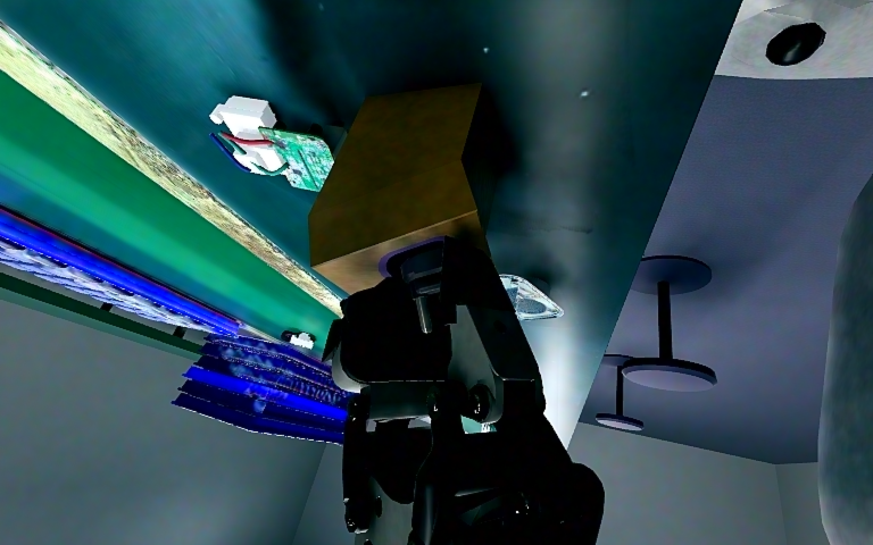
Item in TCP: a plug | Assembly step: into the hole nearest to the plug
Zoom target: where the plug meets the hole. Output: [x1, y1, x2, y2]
[340, 130, 500, 290]
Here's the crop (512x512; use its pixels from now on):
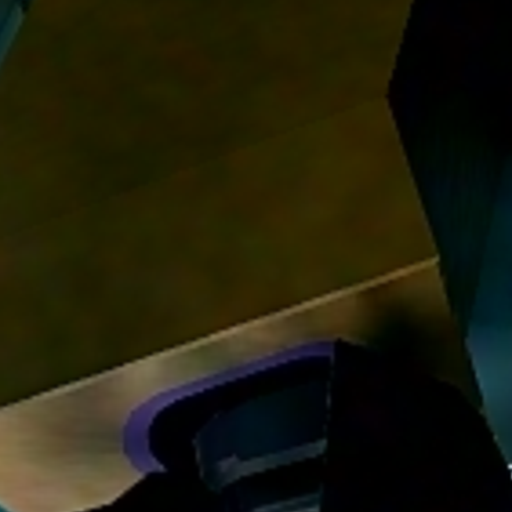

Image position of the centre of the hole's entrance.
[269, 424]

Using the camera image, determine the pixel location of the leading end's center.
[307, 411]

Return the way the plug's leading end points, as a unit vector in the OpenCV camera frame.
[-0.21, -0.95, 0.23]

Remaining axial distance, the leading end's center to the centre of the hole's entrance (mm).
3.8 mm

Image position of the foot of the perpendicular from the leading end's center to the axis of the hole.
[274, 449]

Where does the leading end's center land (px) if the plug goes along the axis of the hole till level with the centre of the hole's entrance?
[300, 385]

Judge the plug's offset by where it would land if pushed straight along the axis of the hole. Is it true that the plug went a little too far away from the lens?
No

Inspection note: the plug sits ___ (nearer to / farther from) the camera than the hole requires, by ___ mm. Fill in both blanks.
Nearer to, 7.9 mm

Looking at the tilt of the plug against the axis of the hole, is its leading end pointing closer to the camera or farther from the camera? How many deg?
13.4° closer

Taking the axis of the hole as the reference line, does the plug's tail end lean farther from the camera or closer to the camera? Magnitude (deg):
13.4° farther
